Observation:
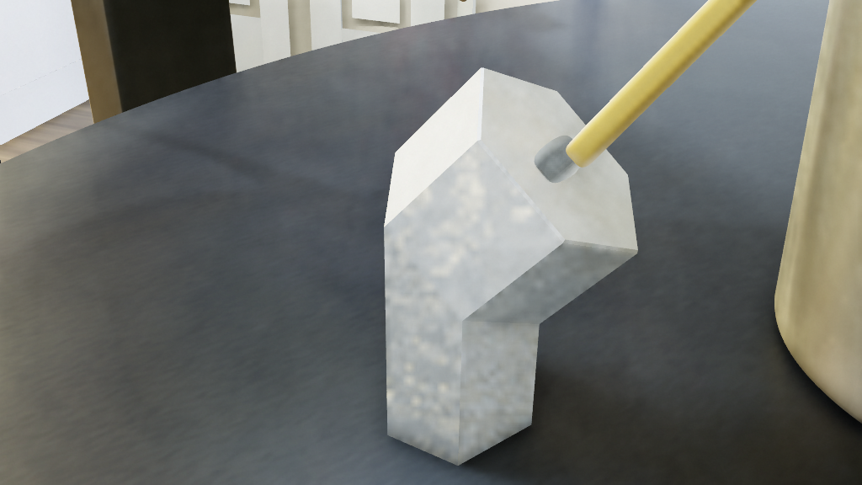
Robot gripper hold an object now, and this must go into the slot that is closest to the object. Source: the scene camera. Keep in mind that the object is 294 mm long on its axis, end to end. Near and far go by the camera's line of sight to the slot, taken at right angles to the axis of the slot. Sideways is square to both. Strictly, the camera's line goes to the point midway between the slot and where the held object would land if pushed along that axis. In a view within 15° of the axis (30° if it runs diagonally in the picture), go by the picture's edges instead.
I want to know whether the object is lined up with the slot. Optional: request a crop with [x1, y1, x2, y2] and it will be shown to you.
[500, 0, 810, 310]
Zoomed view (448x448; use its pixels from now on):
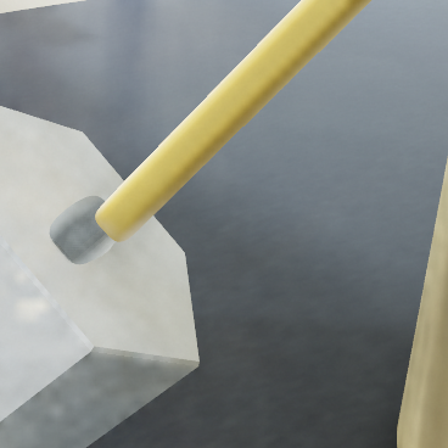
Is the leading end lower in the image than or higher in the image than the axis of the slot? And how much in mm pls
lower, 1.7 mm
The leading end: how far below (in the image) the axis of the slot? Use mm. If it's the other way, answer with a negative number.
1.7
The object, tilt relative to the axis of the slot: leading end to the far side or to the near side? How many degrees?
far side, 1°
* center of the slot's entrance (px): (87, 229)
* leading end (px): (118, 219)
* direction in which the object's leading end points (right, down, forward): [-0.58, 0.57, 0.58]
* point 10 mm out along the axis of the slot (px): (138, 186)
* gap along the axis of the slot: 4.2 mm
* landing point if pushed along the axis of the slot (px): (96, 237)
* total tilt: 3°
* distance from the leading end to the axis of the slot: 1.8 mm
